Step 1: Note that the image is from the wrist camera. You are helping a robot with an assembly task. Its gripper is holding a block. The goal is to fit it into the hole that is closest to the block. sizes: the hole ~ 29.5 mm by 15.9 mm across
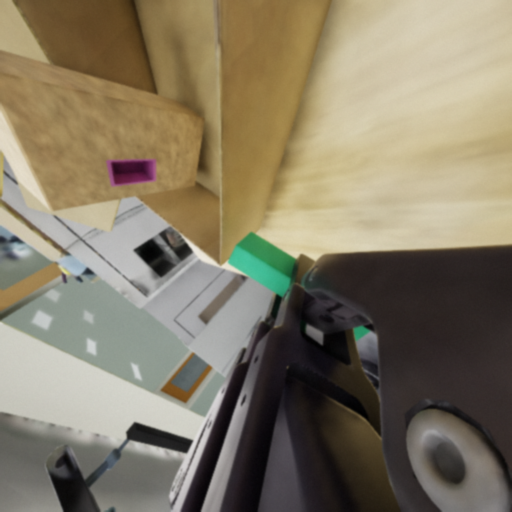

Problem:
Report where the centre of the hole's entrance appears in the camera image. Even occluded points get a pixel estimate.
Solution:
[134, 172]
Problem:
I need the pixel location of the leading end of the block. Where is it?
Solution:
[239, 245]
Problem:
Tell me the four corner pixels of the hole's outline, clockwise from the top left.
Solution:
[110, 161], [153, 160], [153, 180], [114, 184]
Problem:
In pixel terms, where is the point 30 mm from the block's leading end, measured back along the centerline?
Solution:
[278, 269]
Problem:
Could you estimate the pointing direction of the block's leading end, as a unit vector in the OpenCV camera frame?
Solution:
[-0.85, -0.53, 0.03]
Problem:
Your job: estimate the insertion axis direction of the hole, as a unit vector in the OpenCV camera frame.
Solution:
[-0.78, -0.60, 0.16]
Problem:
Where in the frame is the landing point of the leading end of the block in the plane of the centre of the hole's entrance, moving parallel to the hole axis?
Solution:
[138, 168]
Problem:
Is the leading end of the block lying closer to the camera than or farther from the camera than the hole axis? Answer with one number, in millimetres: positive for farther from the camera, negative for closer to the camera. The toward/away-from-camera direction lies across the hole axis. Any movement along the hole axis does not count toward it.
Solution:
0
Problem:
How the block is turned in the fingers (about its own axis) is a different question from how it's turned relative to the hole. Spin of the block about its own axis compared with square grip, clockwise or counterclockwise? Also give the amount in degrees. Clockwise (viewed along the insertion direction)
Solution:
Clockwise, 3°
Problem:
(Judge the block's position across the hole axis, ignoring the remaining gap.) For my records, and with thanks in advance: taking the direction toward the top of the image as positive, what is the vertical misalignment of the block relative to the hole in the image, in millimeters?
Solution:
+4 mm
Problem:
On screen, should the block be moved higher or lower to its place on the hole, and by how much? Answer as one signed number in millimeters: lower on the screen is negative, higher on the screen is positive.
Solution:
-4 mm
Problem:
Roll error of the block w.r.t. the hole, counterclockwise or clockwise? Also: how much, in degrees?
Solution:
Clockwise, 11°
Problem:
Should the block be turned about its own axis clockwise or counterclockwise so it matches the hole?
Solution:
Counterclockwise
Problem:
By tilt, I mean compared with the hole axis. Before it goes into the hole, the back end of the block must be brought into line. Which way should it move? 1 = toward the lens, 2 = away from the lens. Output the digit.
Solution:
1
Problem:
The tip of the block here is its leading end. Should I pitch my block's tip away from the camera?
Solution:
Yes.
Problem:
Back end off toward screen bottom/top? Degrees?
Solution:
Toward screen top, 6°
